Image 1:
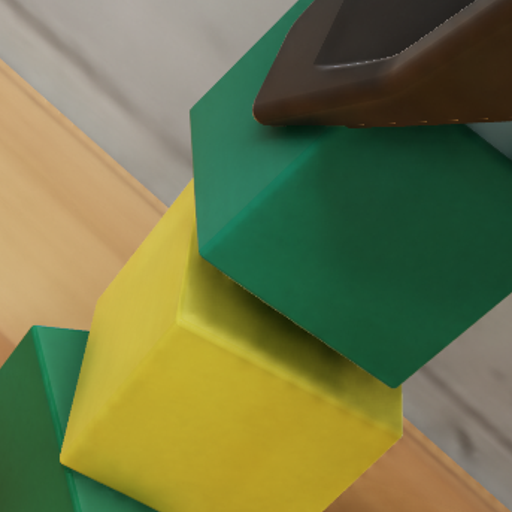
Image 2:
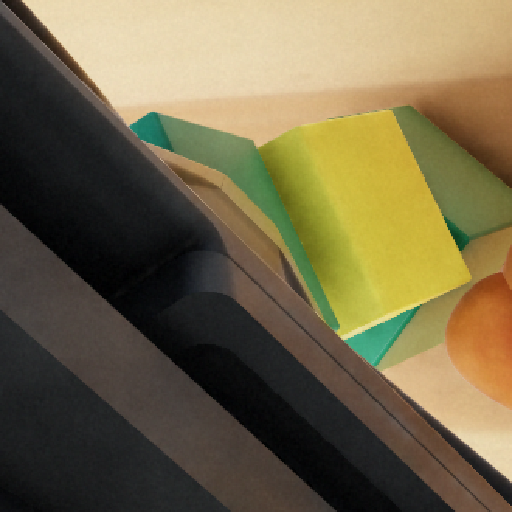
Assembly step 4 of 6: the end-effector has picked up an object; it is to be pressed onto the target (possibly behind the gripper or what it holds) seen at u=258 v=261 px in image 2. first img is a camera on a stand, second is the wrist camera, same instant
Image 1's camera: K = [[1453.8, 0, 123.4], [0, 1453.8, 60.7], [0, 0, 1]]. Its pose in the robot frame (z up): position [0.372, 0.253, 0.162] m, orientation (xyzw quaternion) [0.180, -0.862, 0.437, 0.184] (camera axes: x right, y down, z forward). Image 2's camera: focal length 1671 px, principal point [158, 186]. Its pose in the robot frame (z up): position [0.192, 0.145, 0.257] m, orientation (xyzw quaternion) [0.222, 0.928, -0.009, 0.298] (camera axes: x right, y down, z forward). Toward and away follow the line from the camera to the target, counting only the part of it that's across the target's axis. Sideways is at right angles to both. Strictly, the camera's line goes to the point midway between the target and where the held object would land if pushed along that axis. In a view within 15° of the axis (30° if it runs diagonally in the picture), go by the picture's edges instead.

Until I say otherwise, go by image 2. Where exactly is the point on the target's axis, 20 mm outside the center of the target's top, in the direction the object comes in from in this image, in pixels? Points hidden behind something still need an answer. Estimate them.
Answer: [180, 285]
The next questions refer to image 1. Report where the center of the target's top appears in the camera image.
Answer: [299, 291]
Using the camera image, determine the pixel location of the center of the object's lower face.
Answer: [285, 244]
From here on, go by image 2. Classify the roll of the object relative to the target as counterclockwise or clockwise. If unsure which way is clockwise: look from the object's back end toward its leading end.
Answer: Counterclockwise
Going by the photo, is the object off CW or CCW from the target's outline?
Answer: It's off 4° CCW.
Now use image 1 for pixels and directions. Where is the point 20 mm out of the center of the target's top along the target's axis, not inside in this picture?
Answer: [398, 181]
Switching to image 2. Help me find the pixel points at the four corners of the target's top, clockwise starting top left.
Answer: [140, 212], [297, 122], [387, 315], [221, 393]
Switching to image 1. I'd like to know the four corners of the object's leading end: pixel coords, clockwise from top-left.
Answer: [186, 109], [358, 233], [394, 393], [194, 258]
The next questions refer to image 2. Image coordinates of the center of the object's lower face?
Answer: [212, 280]
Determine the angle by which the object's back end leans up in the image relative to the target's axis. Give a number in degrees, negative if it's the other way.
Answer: 10
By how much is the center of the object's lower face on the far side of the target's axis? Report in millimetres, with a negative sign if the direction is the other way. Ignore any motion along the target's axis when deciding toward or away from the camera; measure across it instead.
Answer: 5.1
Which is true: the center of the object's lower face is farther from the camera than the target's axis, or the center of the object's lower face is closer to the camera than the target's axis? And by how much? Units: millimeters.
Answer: Farther, 5.1 mm
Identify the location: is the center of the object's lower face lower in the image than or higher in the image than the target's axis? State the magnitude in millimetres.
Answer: Lower, 0.6 mm
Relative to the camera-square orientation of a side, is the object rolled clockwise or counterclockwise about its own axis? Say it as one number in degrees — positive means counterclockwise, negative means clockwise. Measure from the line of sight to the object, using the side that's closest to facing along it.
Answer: 33
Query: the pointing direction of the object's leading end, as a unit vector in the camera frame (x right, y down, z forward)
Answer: [0.48, 0.10, 0.87]
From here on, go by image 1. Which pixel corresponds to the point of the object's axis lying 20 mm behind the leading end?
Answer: [408, 131]
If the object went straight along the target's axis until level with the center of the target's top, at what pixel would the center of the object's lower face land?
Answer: [262, 270]
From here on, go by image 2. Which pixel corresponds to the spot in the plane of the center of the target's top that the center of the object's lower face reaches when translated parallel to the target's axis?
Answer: [230, 274]
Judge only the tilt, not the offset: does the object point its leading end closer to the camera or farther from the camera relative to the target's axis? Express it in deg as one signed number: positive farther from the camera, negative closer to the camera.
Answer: 9
